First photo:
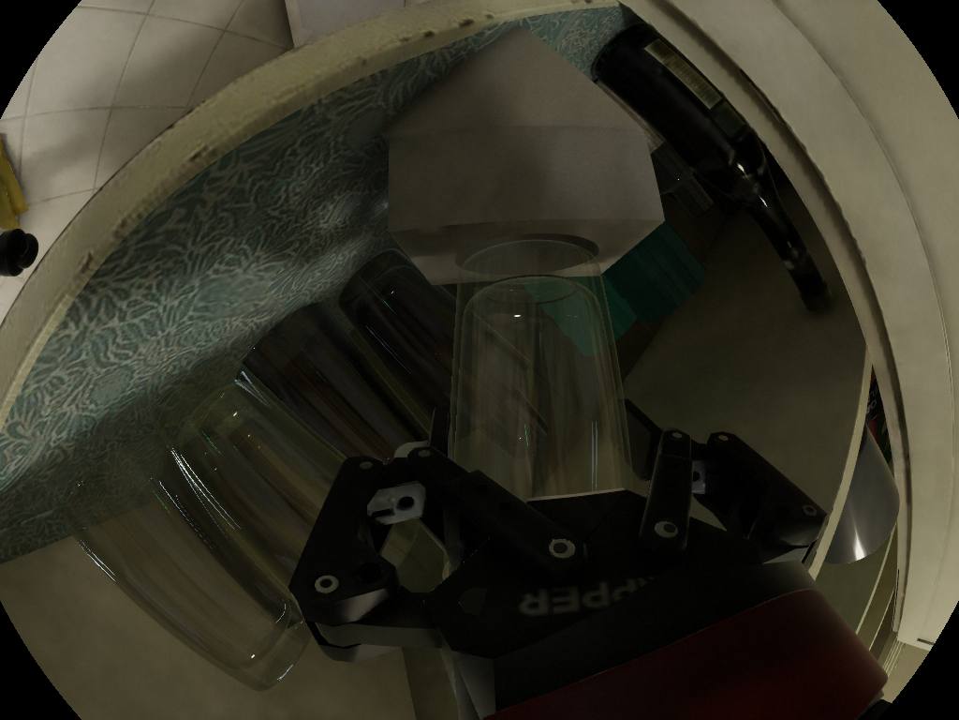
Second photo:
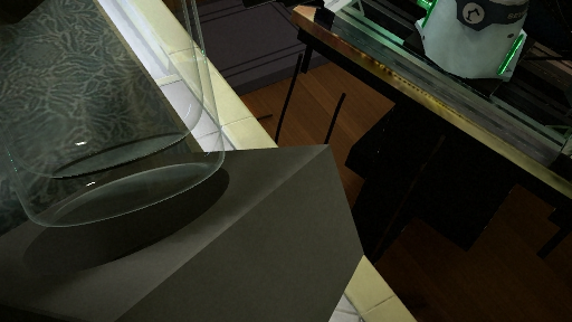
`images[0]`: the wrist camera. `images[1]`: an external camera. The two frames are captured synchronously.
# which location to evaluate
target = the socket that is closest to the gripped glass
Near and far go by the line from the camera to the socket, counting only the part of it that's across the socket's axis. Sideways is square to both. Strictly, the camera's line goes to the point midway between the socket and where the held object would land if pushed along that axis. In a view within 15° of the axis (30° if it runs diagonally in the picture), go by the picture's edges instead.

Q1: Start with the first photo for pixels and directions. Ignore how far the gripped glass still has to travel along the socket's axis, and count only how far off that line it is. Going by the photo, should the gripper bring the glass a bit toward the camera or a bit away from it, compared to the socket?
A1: A bit away from the camera, 4.9 mm.
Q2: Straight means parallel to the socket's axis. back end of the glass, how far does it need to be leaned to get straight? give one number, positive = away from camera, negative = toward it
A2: +7°
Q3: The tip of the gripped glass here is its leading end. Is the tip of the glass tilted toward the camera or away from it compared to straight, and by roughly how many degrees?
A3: Away from the camera, 7°
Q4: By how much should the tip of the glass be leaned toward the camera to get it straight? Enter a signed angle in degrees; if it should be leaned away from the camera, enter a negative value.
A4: 7°
